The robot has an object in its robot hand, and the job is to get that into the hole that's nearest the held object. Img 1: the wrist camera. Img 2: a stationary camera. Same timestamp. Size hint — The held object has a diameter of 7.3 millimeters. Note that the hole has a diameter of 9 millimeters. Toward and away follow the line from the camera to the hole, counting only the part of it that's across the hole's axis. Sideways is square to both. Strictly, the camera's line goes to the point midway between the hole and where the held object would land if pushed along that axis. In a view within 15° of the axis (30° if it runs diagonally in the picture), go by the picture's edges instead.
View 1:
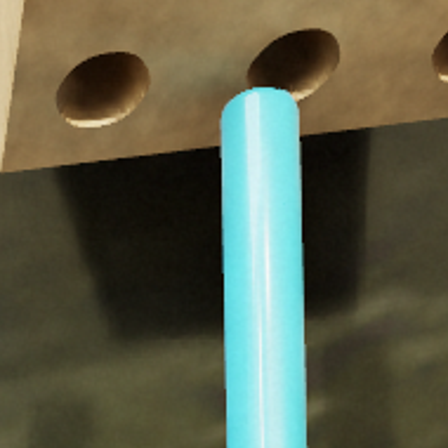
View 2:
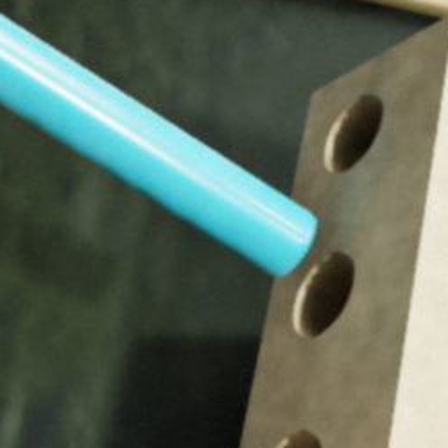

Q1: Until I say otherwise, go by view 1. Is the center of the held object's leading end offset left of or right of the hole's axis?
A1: left
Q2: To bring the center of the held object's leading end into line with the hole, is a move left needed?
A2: no
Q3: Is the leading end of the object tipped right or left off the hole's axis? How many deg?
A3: right, 12.2°
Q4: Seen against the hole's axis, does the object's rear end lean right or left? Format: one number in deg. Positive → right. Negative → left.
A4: -12.2
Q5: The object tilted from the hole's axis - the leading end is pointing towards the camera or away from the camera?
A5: towards
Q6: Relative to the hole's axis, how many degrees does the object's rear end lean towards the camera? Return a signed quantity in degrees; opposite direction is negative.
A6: -2.9
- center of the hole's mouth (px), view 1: (293, 67)
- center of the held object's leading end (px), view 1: (259, 106)
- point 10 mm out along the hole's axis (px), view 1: (317, 159)
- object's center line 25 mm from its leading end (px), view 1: (265, 363)
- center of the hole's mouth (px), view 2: (323, 294)
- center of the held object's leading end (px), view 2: (299, 249)
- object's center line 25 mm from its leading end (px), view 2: (80, 110)
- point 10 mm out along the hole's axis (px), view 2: (237, 248)
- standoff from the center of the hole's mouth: 2.9 mm
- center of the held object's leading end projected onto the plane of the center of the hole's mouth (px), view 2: (323, 262)
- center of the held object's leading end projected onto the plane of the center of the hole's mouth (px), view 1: (252, 79)
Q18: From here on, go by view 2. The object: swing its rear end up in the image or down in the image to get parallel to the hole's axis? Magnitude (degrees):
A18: down, 4.4°
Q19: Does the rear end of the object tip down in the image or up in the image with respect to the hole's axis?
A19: up
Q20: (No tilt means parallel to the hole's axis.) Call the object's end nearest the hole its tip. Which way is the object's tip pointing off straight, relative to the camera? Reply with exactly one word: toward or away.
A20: toward
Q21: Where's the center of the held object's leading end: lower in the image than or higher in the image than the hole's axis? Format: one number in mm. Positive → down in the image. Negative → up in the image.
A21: -2.7
